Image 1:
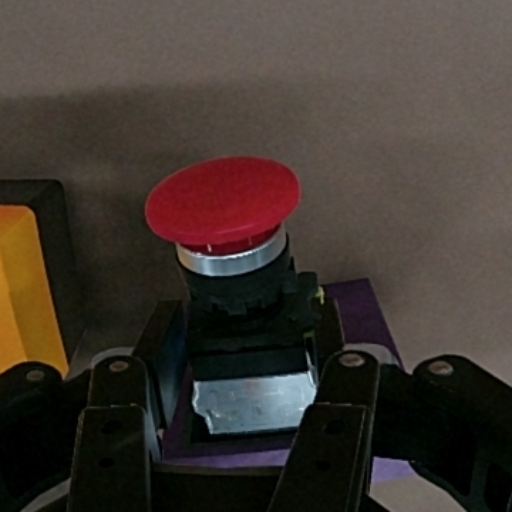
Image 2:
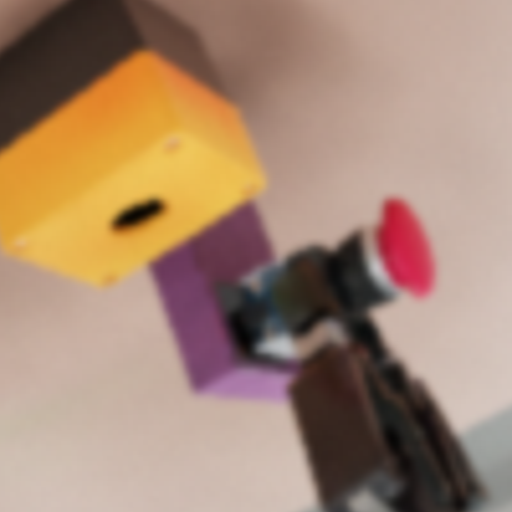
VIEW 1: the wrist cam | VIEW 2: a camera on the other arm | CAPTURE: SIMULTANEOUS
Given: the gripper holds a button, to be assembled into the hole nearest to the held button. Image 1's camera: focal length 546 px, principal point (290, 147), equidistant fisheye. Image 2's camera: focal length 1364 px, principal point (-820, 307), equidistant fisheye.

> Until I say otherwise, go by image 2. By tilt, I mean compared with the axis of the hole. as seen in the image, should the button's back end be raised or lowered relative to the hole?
it should be raised.
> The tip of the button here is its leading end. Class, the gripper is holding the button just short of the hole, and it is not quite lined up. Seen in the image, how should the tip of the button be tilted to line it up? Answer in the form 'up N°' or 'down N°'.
down 6°
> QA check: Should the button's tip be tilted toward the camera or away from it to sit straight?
The tip should be tilted 2° toward the camera.
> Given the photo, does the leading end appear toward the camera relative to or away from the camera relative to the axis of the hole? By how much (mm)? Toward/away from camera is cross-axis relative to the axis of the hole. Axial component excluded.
Away, 4 mm
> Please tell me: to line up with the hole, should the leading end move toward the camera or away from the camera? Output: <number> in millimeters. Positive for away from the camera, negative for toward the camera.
-4
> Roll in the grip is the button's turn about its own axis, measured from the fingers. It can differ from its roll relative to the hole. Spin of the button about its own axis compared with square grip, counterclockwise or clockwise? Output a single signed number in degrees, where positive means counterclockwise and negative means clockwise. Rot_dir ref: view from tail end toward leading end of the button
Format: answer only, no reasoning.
2
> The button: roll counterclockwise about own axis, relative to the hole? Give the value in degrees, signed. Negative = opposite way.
-1
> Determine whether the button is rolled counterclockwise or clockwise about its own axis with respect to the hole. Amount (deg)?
Clockwise, 1 degree
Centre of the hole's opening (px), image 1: (250, 406)
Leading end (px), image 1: (263, 401)
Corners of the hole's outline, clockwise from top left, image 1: (196, 383), (304, 371), (313, 431), (189, 443)
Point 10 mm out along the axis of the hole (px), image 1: (245, 383)
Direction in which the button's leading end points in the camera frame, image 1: [0.11, 0.92, 0.37]
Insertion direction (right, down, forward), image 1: [0.12, 0.96, 0.27]
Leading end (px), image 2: (259, 322)
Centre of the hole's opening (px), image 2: (251, 323)
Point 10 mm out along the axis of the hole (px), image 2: (269, 311)
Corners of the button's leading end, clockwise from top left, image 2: (231, 283), (268, 293), (285, 360), (249, 353)
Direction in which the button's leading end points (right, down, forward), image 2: [-0.28, 0.37, 0.89]
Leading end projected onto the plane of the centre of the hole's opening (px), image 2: (256, 324)
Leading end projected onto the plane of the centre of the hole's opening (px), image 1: (264, 405)
